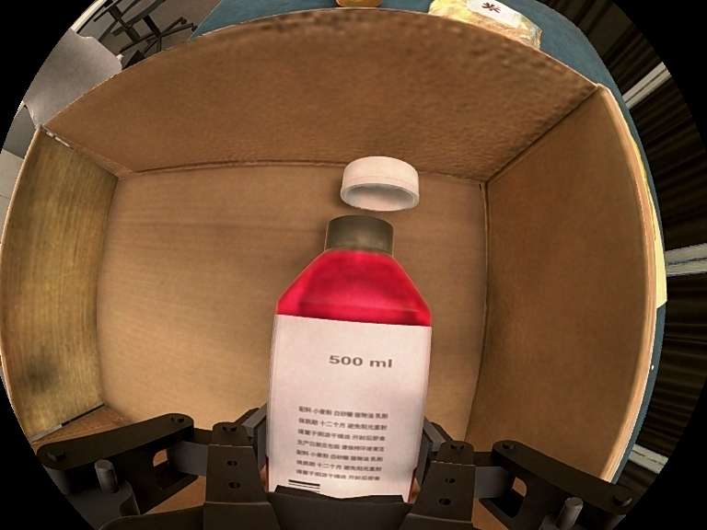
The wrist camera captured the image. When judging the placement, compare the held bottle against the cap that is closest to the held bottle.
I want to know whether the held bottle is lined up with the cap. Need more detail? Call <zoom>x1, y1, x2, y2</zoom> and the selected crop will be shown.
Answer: <zoom>190, 140, 530, 480</zoom>
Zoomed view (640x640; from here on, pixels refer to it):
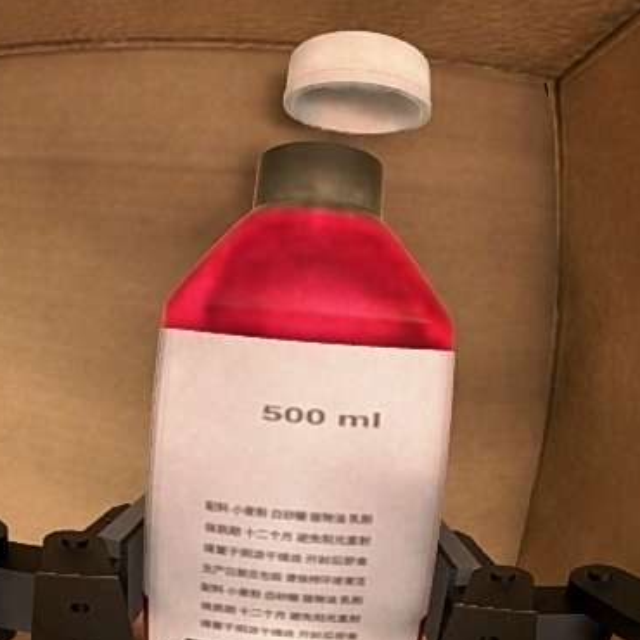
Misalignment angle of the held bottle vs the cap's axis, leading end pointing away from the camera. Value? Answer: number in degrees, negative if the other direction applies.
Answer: 9.7
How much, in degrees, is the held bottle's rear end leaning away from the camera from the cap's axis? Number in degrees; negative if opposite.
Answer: -9.7
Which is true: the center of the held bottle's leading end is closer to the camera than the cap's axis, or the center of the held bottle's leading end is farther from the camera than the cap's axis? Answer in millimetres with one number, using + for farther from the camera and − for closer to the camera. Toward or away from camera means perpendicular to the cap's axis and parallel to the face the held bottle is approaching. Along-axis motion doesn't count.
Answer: 1.4
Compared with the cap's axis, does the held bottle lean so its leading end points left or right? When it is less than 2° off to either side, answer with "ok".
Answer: ok
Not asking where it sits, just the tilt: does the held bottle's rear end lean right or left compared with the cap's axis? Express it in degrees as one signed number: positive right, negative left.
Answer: 0.7
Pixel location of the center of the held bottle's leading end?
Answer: [320, 169]
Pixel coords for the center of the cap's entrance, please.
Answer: [356, 112]
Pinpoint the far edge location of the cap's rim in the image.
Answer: [353, 132]
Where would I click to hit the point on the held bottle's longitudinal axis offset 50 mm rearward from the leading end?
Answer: [306, 352]
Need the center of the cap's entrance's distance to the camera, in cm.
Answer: 13.8 cm
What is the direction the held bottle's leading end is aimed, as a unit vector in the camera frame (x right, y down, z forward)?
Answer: [0.08, -0.96, 0.27]
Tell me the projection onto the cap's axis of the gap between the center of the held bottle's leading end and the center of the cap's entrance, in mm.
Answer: 17.4 mm
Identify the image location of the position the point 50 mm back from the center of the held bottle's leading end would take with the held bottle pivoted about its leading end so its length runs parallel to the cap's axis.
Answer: [305, 350]
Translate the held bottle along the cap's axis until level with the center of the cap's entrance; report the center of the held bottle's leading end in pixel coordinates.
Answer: [325, 111]
